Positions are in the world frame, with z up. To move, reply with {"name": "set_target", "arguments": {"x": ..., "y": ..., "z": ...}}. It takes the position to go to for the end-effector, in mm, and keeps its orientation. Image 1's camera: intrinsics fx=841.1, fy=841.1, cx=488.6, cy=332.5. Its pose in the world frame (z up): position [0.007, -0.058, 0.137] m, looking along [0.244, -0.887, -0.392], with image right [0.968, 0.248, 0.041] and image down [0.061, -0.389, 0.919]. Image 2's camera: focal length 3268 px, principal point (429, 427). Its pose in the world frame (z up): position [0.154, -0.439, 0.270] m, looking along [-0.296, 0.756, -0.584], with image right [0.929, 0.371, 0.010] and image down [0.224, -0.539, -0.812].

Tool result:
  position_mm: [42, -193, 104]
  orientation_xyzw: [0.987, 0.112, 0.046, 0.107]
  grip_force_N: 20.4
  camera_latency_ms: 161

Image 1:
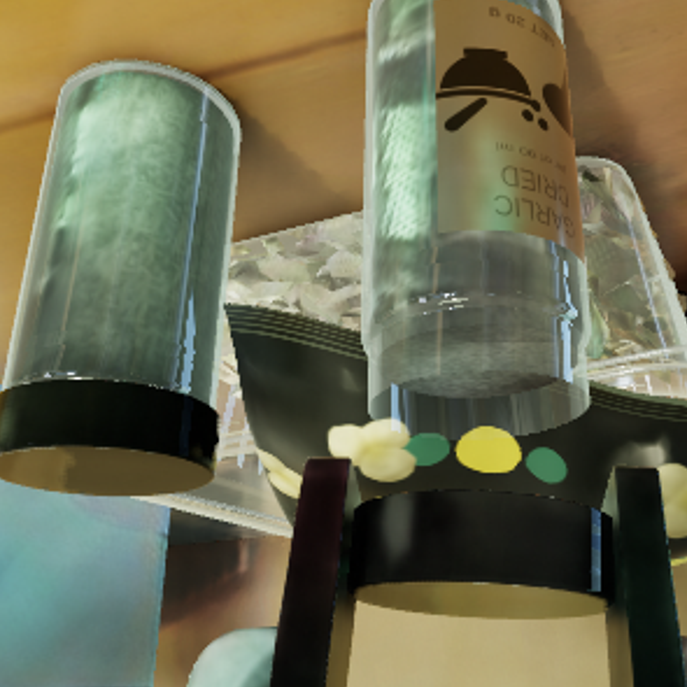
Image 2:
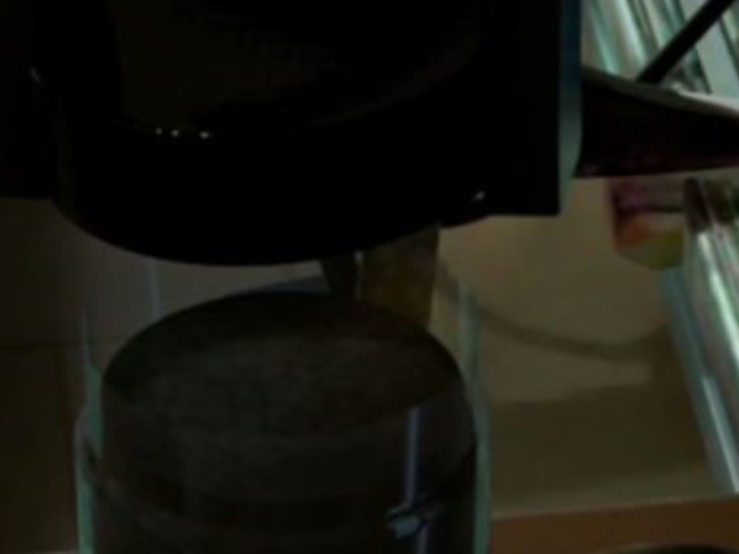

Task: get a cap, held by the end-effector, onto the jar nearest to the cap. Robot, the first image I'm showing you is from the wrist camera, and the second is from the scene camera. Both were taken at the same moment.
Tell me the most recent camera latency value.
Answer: 161 ms
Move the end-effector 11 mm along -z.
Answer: {"name": "set_target", "arguments": {"x": 42, "y": -193, "z": 93}}
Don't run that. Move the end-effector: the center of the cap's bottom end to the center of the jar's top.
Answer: {"name": "set_target", "arguments": {"x": 42, "y": -193, "z": 76}}
